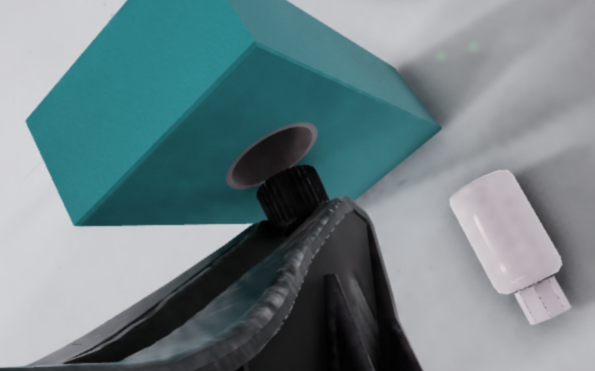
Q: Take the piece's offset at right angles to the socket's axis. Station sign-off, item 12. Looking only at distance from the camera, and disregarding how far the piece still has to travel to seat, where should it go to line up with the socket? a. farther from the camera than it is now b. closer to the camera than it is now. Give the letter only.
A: b

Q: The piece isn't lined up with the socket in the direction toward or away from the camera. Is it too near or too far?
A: Too far

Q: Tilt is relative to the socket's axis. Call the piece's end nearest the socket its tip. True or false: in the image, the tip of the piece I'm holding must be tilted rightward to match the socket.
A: False

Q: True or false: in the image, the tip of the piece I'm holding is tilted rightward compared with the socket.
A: True
